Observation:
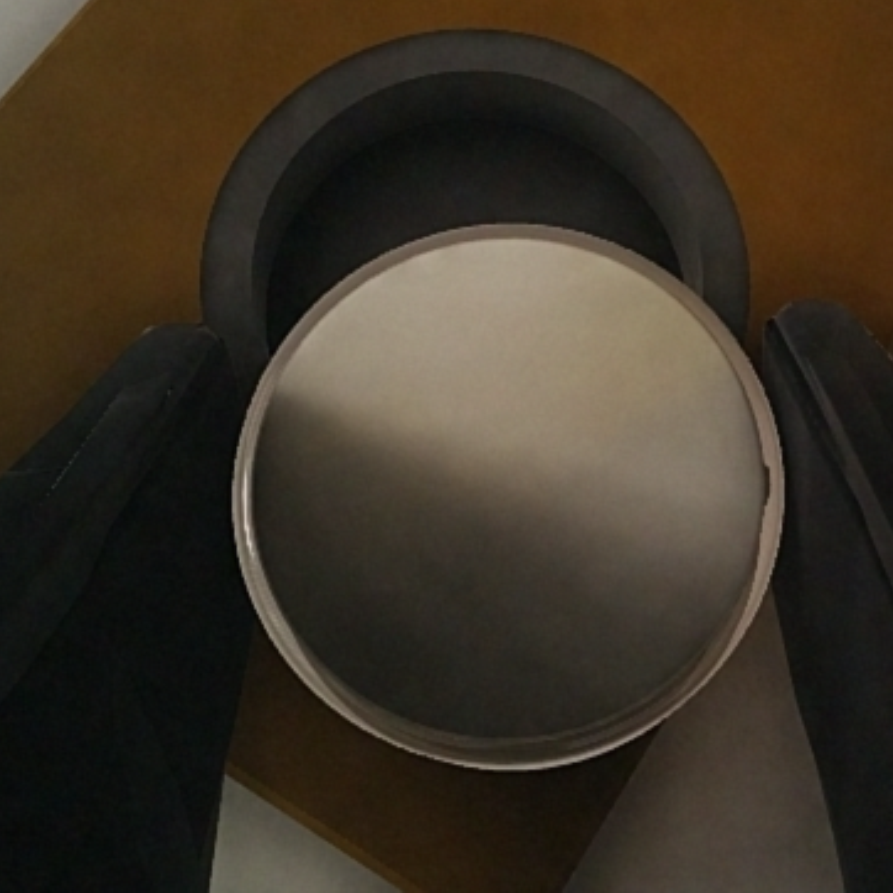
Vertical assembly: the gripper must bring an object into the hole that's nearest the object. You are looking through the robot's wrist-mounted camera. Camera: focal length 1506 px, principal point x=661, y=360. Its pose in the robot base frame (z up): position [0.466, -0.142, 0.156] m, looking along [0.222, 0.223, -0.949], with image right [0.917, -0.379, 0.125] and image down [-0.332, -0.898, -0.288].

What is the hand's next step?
Swing the object's top 4° right, pivoting on its lower end. Shift the object 4.8 mm left and 23.1 mm away from the camera. Then push it straight in.
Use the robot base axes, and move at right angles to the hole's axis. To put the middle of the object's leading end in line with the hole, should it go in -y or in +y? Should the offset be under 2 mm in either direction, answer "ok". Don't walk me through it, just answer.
+y
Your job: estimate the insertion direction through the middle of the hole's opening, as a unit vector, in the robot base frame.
[0.00, 0.00, -1.00]
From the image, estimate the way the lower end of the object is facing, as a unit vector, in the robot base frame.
[0.07, 0.00, -1.00]
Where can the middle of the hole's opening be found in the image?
x=481, y=272
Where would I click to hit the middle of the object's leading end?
x=517, y=517
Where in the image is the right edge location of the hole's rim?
x=702, y=292
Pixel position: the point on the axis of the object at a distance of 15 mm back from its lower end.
x=511, y=482
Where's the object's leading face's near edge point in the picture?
x=498, y=770
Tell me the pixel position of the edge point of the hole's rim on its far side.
x=499, y=71
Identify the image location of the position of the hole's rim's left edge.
x=253, y=252
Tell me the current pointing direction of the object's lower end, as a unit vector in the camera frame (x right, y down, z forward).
[-0.06, 0.27, 0.96]
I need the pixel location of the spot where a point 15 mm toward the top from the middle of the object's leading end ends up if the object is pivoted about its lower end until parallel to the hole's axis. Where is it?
x=525, y=477
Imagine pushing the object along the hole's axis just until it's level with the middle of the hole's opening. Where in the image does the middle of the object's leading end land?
x=514, y=532
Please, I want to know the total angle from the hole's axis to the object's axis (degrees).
4°
